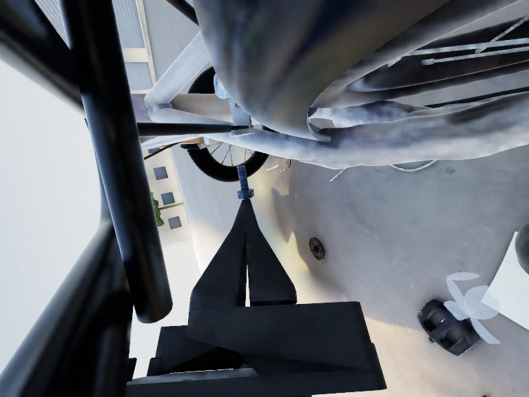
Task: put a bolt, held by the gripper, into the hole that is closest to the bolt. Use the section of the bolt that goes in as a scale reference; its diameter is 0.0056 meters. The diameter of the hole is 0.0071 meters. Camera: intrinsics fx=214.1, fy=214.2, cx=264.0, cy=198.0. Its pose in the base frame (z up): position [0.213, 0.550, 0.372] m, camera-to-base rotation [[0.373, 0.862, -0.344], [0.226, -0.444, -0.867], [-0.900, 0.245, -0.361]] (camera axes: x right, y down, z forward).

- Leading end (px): (241, 166)
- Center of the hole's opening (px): (239, 135)
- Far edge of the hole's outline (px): (239, 135)
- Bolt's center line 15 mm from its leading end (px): (244, 187)
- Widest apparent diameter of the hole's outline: 11 px
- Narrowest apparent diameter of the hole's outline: 1 px
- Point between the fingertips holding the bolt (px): (246, 202)
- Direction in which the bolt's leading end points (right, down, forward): [-0.15, -0.96, -0.24]
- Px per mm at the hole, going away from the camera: 0.1
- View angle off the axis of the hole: 87°
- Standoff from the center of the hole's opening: 20.3 mm
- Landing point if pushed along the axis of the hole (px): (235, 135)

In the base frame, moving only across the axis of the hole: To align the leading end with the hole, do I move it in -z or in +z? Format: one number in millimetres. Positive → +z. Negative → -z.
-2.7

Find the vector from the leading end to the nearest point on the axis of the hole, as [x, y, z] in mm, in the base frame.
[-0.6, -0.8, -2.7]

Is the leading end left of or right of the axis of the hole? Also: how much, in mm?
2.3 mm left

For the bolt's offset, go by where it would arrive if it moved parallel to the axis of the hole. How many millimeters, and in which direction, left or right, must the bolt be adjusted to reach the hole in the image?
2.3 mm, right

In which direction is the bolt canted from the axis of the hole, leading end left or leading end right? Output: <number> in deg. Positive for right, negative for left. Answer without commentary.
0

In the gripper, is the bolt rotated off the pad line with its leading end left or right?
Left

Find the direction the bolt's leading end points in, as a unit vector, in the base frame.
[-0.80, 0.60, -0.02]

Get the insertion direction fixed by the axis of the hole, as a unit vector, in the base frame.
[-0.80, 0.61, -0.02]
